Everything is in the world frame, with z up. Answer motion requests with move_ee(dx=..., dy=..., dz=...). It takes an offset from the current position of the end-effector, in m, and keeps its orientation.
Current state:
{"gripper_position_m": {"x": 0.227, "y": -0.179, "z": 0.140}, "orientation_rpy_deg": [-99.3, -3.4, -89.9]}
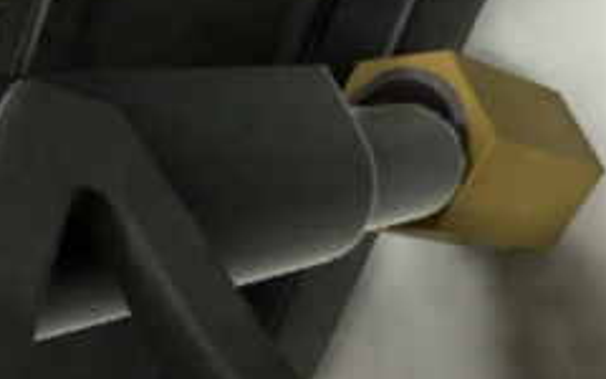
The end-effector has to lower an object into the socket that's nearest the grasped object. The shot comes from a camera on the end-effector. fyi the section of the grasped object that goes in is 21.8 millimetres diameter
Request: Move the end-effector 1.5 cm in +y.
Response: move_ee(dx=0.000, dy=0.015, dz=0.000)
